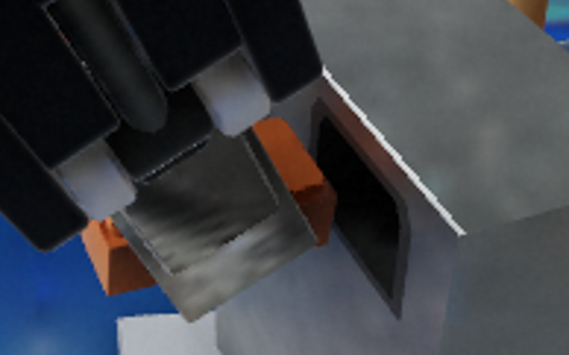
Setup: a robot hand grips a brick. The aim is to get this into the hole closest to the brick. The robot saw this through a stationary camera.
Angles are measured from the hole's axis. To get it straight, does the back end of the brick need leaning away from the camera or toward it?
Away from the camera
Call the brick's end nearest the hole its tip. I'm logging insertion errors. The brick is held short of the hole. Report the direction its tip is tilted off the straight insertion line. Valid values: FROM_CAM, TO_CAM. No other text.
FROM_CAM
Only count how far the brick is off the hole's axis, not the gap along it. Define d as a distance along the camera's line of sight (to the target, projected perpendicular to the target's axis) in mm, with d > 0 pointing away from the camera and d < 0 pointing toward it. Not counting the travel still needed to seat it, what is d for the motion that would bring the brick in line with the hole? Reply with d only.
-5.5
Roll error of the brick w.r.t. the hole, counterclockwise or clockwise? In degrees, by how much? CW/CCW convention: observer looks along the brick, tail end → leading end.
Clockwise, 3 degrees
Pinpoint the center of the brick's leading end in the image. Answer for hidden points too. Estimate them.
(307, 175)
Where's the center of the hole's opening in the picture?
(354, 201)
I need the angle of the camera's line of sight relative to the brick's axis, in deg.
66 degrees
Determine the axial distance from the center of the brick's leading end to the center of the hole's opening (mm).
2.9 mm
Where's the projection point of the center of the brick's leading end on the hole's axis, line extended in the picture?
(334, 207)
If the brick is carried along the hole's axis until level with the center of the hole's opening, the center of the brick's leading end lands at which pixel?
(327, 169)
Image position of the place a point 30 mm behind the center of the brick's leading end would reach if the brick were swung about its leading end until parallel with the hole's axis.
(101, 232)
